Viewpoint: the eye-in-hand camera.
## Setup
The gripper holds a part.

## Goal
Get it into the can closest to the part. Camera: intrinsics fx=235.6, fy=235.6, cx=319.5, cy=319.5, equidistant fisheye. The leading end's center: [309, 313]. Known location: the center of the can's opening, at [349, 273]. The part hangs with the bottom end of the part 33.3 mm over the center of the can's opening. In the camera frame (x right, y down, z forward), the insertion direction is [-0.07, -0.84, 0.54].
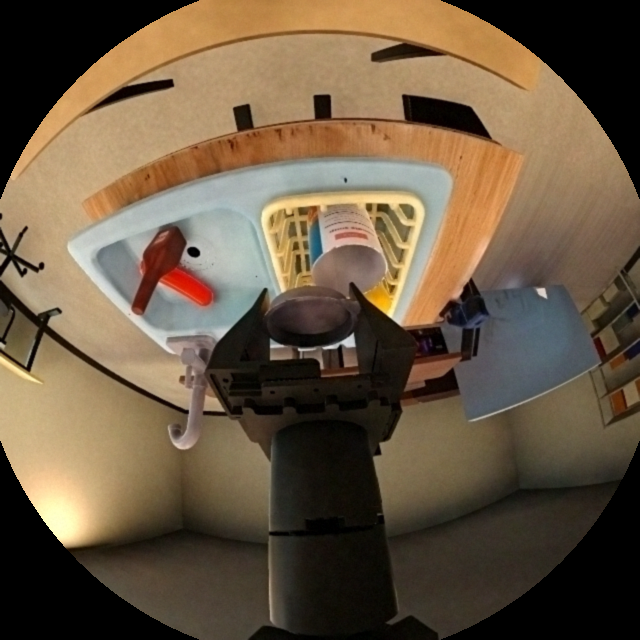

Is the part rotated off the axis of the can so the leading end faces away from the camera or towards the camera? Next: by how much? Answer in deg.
0°

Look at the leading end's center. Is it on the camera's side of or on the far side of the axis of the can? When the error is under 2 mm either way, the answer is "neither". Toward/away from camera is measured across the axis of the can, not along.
neither
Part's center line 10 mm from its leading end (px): [310, 325]
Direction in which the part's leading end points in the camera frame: [-0.06, -0.83, 0.55]
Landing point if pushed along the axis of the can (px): [308, 279]
